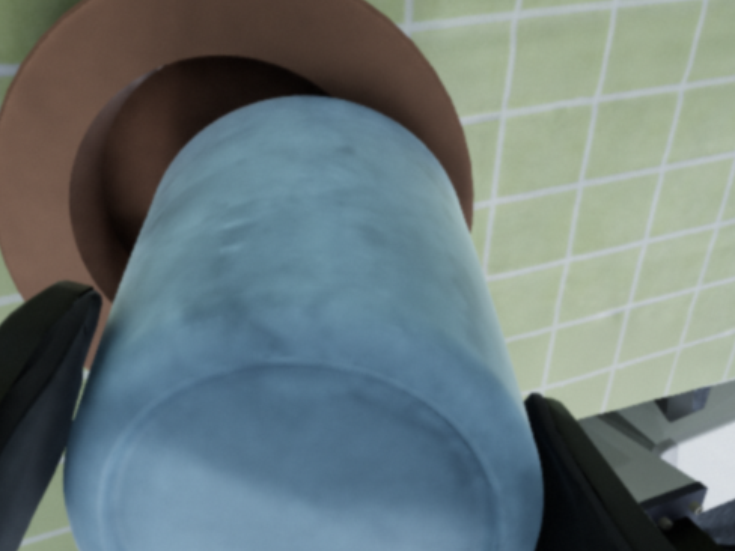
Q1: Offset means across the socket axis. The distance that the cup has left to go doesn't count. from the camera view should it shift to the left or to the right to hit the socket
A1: to the left
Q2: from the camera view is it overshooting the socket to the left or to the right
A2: to the right
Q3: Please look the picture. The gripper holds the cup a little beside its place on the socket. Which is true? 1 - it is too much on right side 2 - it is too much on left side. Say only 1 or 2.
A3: 1
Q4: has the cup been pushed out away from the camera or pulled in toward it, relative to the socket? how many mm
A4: pushed out away from the camera, 3.7 mm
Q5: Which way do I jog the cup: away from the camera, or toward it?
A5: toward
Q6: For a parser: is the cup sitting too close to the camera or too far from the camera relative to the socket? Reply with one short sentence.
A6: It is too far from the camera.
